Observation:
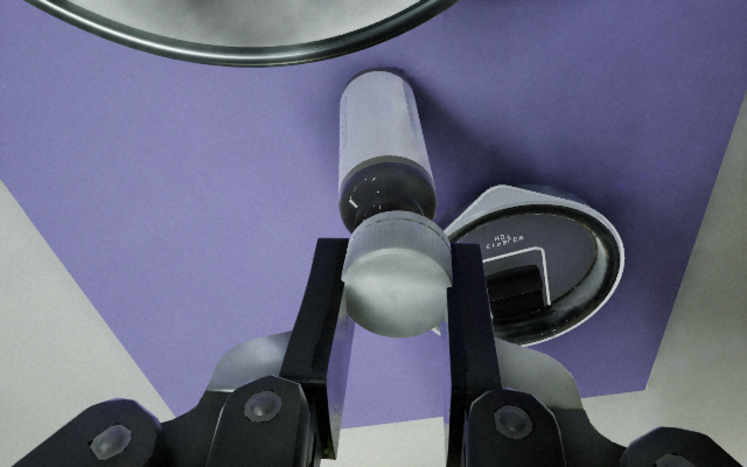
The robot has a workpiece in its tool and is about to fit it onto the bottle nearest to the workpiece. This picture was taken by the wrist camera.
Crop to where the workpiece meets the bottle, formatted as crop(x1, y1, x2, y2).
crop(280, 150, 540, 410)
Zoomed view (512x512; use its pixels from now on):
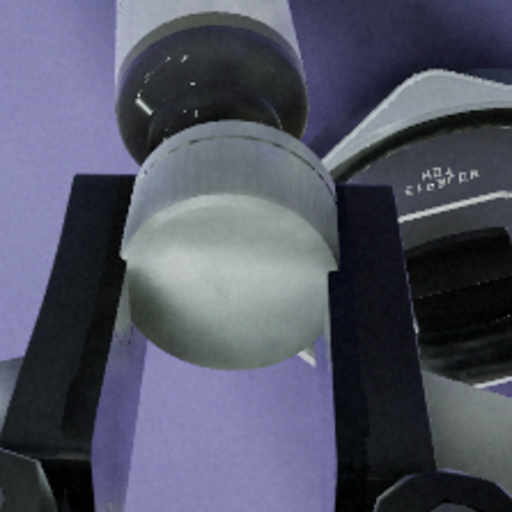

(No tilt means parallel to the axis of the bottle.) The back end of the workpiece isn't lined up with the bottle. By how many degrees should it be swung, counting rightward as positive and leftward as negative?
+6°

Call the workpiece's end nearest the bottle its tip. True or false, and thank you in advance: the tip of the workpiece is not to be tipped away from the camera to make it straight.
True

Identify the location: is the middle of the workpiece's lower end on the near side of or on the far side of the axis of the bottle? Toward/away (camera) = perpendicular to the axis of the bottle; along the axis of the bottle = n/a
Near side

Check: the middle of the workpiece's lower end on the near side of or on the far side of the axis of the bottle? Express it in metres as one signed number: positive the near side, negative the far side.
0.0043
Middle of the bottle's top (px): (218, 164)
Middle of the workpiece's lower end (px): (234, 209)
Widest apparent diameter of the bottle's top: 139 px
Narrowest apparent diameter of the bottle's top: 105 px
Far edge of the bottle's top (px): (224, 215)
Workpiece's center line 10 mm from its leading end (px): (229, 266)
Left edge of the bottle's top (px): (149, 172)
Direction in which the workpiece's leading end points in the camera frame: [0.08, -0.51, 0.86]
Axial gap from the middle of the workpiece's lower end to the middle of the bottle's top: 0.0127 m
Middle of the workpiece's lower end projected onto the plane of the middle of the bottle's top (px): (224, 134)
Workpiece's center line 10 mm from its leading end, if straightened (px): (242, 279)
